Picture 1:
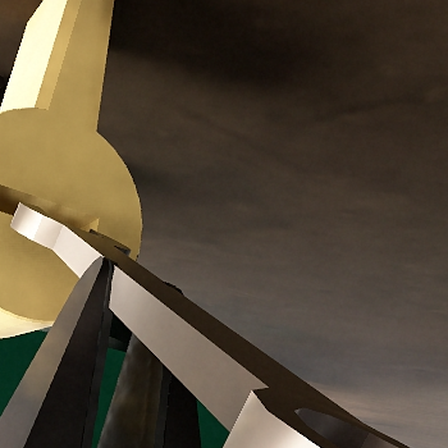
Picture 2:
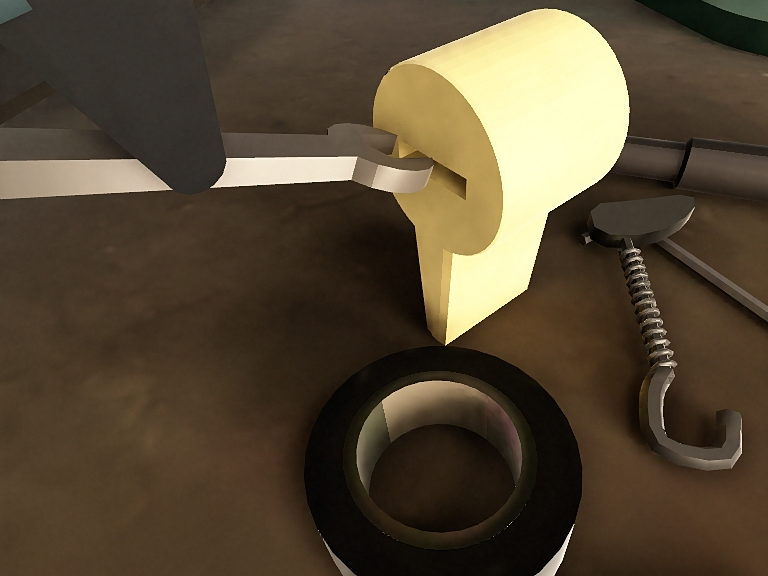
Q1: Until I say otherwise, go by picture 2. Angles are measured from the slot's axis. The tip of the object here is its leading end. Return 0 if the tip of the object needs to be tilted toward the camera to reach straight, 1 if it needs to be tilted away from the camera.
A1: 0

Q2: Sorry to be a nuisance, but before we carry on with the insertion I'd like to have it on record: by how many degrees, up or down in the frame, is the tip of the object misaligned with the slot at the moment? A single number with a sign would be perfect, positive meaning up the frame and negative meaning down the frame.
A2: -16.0°

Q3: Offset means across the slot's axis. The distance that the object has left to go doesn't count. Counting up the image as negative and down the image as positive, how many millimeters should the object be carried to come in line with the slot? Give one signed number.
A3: +4.1 mm

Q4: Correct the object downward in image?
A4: Yes

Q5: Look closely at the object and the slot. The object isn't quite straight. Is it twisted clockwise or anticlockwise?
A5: clockwise

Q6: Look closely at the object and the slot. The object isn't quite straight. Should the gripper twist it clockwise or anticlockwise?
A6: anticlockwise

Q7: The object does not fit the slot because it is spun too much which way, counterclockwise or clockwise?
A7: clockwise
